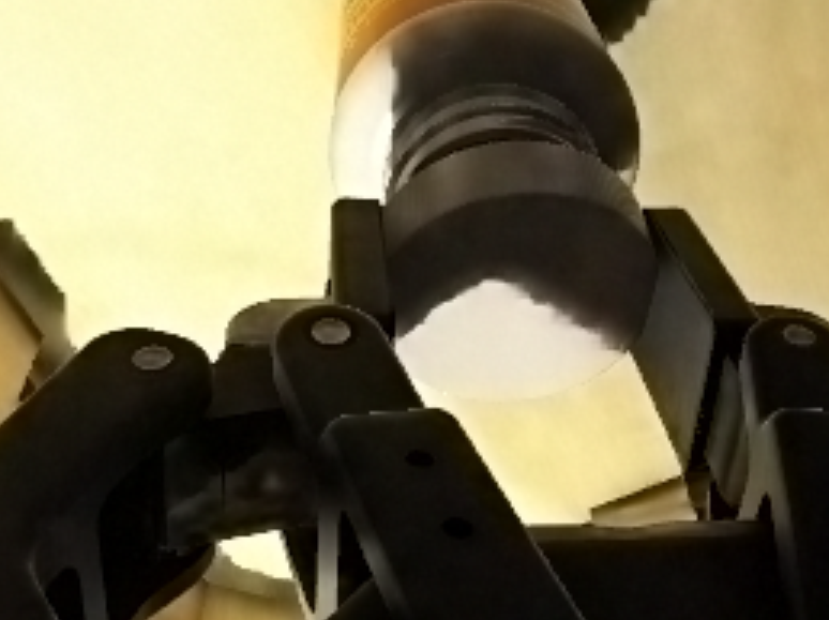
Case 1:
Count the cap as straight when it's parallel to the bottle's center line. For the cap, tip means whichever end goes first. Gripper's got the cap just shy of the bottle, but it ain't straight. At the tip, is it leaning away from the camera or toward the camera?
Toward
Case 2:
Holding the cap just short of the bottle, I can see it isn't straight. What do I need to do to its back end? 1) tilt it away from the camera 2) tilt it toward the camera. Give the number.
2
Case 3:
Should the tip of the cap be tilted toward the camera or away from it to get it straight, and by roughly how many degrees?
Away from the camera, 11°
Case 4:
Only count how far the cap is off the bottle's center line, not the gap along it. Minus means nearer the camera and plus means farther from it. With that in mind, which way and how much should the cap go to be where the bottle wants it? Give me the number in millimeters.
+5 mm
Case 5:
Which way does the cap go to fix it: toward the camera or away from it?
Away from the camera, 5 mm.
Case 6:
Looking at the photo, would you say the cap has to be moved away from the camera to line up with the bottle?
Yes
